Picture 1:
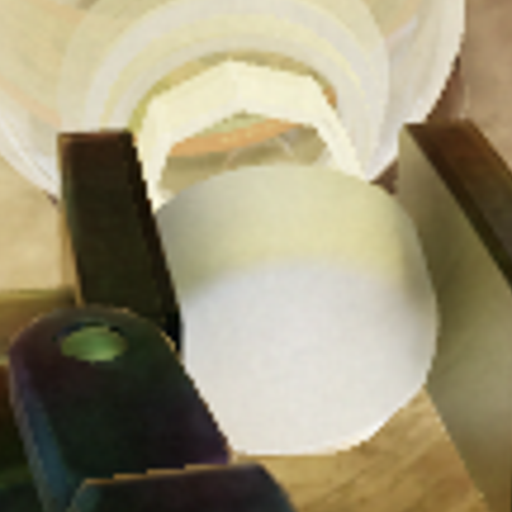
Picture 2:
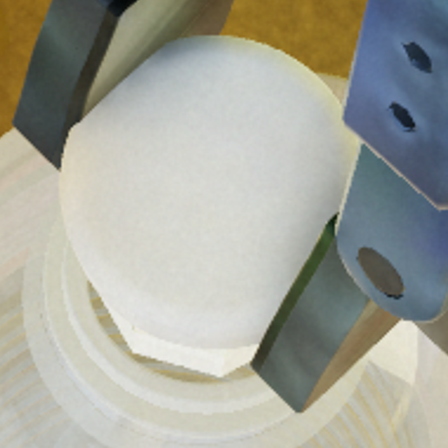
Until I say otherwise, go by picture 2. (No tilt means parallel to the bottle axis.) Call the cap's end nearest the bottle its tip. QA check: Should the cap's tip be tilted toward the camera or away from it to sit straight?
The tip should be tilted 9° toward the camera.
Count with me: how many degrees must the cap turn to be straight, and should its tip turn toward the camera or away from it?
9 degrees, toward the camera.
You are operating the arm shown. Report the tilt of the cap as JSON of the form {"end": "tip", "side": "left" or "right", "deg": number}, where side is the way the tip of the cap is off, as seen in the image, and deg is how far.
{"end": "tip", "side": "right", "deg": 5}
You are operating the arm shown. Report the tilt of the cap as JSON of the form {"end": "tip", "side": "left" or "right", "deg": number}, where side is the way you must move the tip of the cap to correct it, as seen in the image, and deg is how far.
{"end": "tip", "side": "left", "deg": 5}
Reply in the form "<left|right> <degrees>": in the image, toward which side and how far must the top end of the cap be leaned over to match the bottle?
right 5
